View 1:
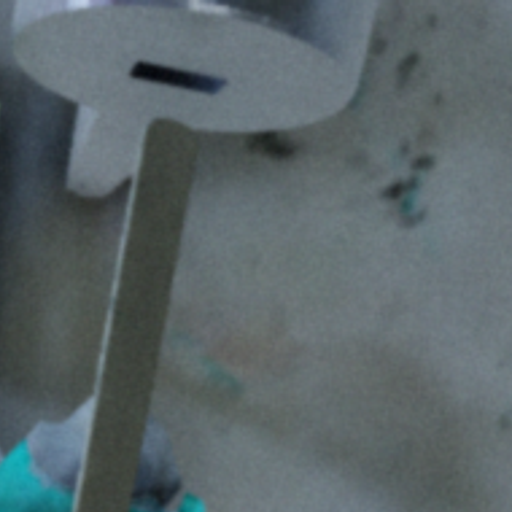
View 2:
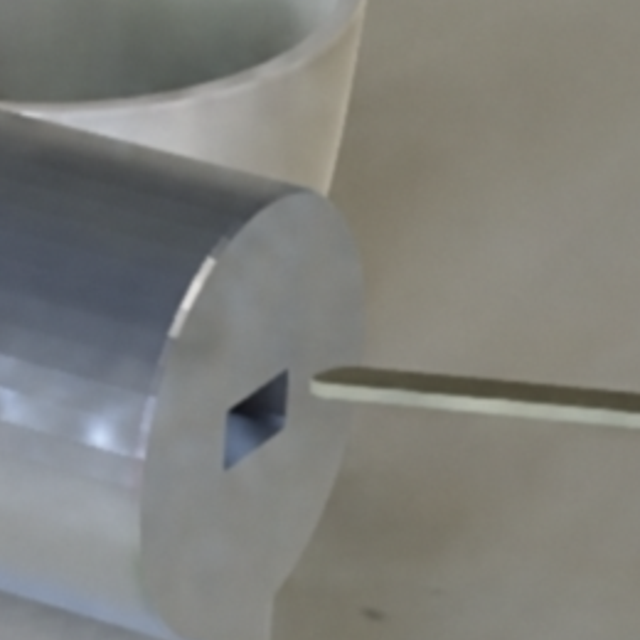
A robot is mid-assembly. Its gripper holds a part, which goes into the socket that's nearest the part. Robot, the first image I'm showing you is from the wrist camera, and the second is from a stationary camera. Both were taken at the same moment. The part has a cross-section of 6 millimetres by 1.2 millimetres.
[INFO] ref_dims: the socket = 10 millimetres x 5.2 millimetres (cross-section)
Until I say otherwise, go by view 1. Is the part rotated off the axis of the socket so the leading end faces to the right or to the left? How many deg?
1° left

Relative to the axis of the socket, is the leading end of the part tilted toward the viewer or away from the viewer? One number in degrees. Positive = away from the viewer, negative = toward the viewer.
10

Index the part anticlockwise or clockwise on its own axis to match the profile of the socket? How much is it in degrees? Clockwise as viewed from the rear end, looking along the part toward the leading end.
8° anticlockwise

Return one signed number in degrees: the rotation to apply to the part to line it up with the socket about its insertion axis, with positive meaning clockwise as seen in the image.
-8

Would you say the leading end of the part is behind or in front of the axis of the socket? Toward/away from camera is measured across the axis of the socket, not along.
in front

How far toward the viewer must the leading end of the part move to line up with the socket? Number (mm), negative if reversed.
-5.1
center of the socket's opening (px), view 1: (178, 78)
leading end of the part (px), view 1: (172, 122)
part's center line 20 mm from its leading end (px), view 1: (136, 319)
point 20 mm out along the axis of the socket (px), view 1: (139, 276)
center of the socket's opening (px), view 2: (256, 419)
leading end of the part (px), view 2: (319, 380)
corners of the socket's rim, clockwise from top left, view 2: (226, 411), (288, 367), (285, 427), (223, 472)
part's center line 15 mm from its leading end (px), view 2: (493, 396)
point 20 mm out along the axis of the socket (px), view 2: (487, 484)
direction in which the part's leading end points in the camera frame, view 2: [-0.85, -0.11, 0.51]
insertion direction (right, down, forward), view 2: [-0.87, -0.26, 0.42]
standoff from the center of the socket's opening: 5.6 mm
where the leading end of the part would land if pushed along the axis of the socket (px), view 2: (255, 362)
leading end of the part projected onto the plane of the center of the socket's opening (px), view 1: (184, 61)

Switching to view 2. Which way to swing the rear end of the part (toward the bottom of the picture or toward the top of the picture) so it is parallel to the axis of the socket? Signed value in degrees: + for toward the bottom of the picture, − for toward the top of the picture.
9

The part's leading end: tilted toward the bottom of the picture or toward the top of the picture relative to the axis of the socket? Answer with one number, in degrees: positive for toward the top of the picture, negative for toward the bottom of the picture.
-9
